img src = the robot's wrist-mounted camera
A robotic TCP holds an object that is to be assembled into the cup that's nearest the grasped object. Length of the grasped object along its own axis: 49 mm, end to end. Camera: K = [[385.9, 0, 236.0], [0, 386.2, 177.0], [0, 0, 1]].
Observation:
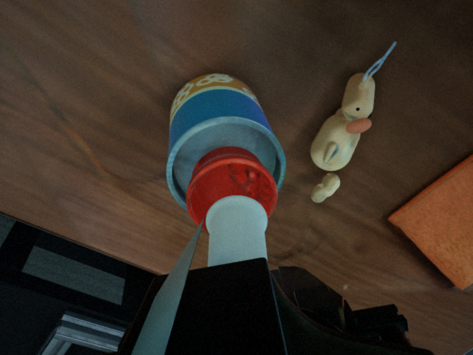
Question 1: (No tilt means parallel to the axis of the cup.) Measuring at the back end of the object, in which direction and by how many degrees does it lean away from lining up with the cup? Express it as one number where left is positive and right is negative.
+6°
